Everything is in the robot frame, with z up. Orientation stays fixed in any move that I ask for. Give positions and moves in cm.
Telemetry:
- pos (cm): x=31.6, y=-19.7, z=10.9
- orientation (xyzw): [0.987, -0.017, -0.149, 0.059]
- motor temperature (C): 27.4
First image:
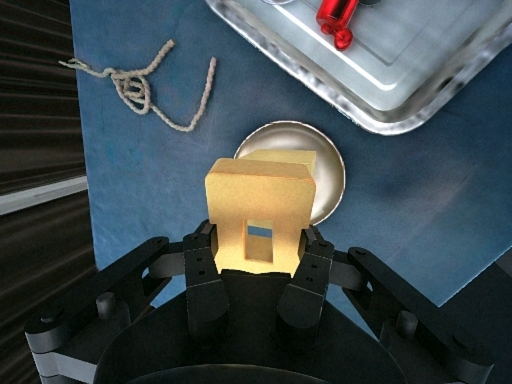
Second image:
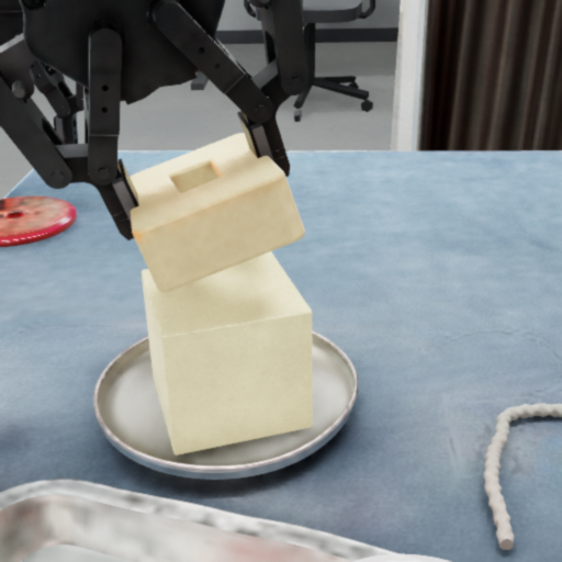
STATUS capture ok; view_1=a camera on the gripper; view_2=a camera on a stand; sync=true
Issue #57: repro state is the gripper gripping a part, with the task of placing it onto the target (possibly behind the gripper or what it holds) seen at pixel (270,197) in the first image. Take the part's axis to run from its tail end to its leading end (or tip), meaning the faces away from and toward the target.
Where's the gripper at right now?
x=31.6, y=-19.7, z=10.9
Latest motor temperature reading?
27.4 C
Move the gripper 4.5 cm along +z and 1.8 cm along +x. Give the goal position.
x=33.4, y=-19.7, z=15.4
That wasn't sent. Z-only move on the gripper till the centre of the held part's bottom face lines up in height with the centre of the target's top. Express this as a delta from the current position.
x=0.0, y=0.0, z=-2.7
